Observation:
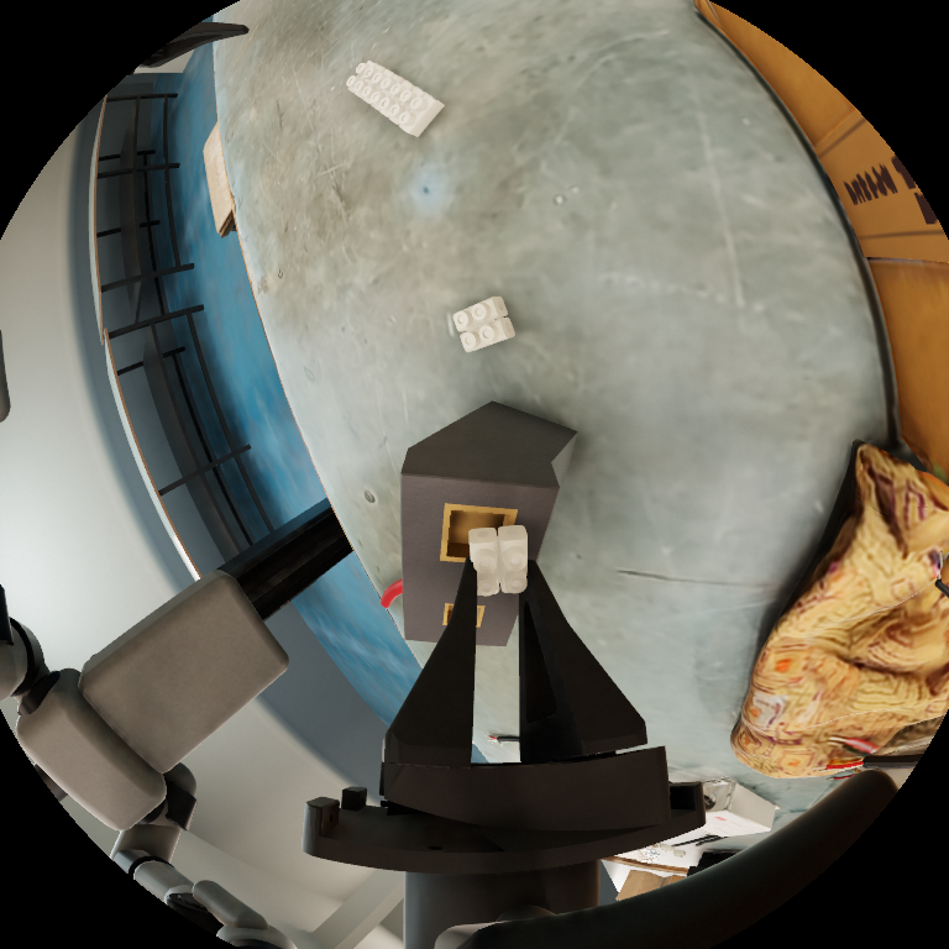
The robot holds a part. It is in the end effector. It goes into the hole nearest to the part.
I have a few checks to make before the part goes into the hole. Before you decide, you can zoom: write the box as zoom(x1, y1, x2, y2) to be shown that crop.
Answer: zoom(390, 440, 580, 630)
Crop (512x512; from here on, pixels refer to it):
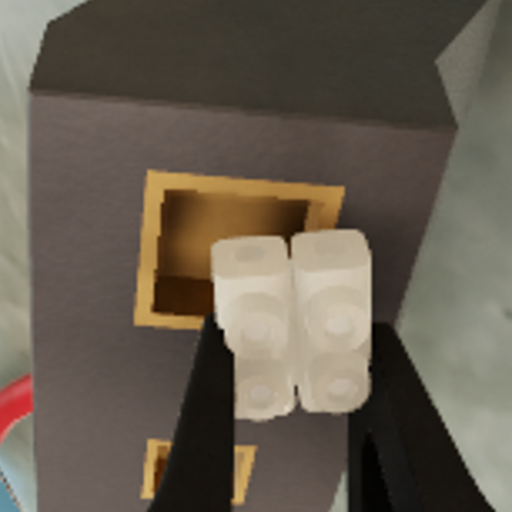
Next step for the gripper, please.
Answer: Swing the part's back end 2° to the left and 12° further from the camera, pivoting on its leading end. Twist it 10° clockwise, as seen from its back end. Move the part 7.8 mm to the left and 5.0 mm nearer to the camera. Then push it straight in.
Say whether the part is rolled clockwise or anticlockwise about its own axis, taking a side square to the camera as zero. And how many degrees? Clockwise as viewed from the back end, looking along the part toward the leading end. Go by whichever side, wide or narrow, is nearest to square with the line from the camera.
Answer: Clockwise, 6°
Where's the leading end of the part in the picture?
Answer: [289, 304]
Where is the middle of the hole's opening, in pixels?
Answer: [233, 260]
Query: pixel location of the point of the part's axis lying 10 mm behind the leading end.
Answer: [296, 344]
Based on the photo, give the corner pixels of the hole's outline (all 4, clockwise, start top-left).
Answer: [163, 188], [323, 201], [295, 324], [151, 313]
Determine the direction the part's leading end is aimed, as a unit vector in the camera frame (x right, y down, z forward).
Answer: [-0.04, -0.36, 0.93]
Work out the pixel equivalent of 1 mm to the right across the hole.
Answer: 7.0
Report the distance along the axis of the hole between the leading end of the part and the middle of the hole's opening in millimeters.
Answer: 4.6 mm
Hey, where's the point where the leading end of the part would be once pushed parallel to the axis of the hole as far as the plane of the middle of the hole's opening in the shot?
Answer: [288, 282]
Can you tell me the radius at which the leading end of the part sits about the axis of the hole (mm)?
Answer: 9.2 mm
